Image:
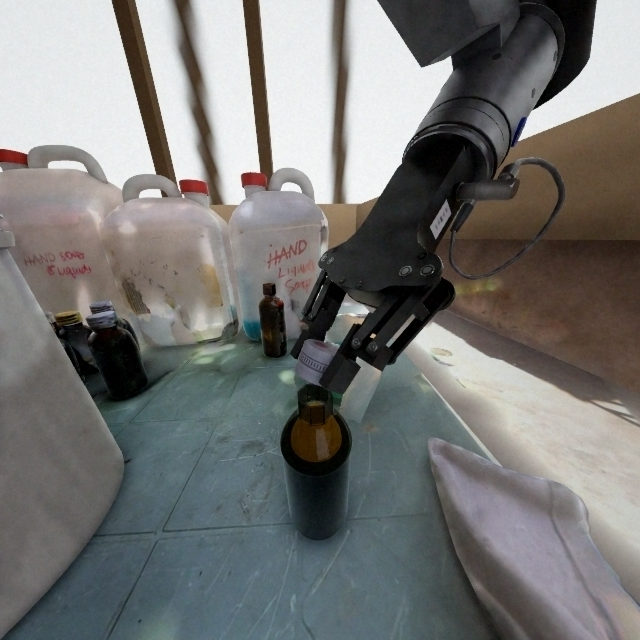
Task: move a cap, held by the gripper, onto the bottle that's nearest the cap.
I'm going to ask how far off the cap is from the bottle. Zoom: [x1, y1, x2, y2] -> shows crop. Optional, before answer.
[260, 320, 370, 430]
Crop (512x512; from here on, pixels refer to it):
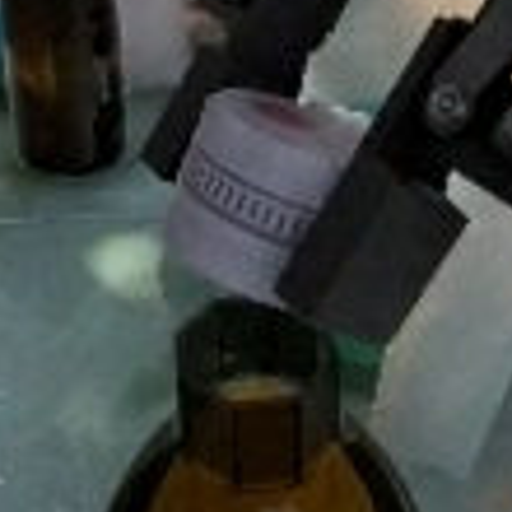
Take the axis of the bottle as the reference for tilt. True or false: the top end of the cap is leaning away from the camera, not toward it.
True
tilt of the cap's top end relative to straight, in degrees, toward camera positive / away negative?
-14°
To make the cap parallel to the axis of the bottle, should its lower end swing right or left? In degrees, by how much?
22° right
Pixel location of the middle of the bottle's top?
[256, 345]
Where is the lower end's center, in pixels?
[263, 255]
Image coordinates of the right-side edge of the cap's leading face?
[365, 289]
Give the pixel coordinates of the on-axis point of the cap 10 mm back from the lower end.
[289, 187]
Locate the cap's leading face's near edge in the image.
[276, 306]
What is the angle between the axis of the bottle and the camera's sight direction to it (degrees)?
49
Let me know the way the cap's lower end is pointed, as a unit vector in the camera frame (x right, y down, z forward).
[-0.34, 0.93, 0.11]
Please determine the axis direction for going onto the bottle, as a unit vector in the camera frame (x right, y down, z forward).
[0.02, 0.93, 0.37]
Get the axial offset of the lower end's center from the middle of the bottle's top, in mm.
14.2
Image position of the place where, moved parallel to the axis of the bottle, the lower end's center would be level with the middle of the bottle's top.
[265, 340]
